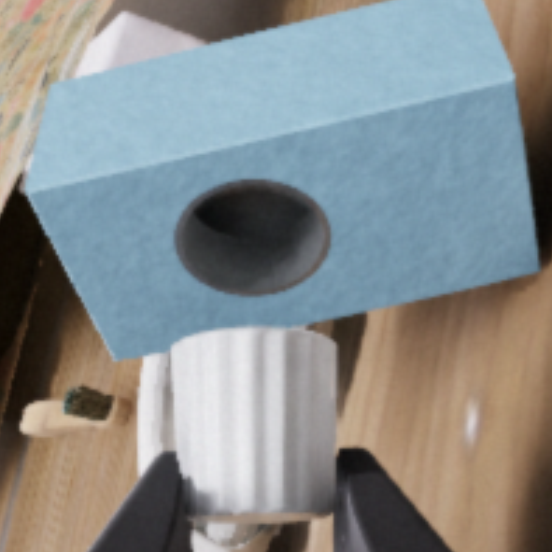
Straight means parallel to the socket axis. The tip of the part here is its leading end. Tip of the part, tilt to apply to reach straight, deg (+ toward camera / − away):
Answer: -28.9°
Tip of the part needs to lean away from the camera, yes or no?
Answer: Yes
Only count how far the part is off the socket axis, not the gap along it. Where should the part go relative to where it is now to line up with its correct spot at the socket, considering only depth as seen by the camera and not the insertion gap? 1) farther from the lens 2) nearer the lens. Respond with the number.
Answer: 1
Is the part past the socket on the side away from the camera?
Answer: No
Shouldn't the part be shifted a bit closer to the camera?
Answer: No
